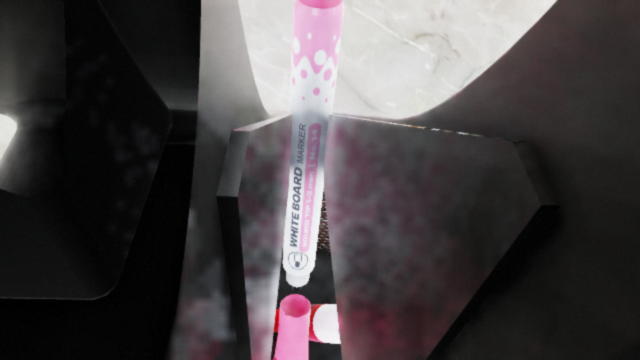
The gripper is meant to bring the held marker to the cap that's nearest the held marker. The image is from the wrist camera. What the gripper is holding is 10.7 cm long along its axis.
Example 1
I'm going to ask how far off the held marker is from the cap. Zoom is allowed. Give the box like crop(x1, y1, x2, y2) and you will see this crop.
crop(230, 210, 360, 340)
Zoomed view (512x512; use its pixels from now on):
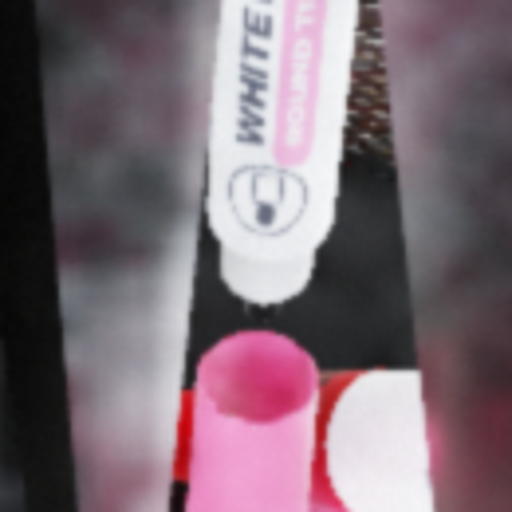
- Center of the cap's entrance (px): (257, 376)
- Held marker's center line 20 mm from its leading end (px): (273, 172)
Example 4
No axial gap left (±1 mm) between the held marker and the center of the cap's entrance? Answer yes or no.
No
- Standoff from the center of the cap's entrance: 7 mm
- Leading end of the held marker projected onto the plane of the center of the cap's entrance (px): (257, 375)
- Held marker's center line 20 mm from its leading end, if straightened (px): (275, 142)
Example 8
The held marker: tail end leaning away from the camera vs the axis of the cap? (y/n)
No
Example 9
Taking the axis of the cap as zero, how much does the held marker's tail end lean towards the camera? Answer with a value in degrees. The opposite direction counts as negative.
9
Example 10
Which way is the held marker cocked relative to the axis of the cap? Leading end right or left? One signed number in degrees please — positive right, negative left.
0
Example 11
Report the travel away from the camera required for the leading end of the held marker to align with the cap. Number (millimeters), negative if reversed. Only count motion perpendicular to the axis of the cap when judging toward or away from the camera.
0
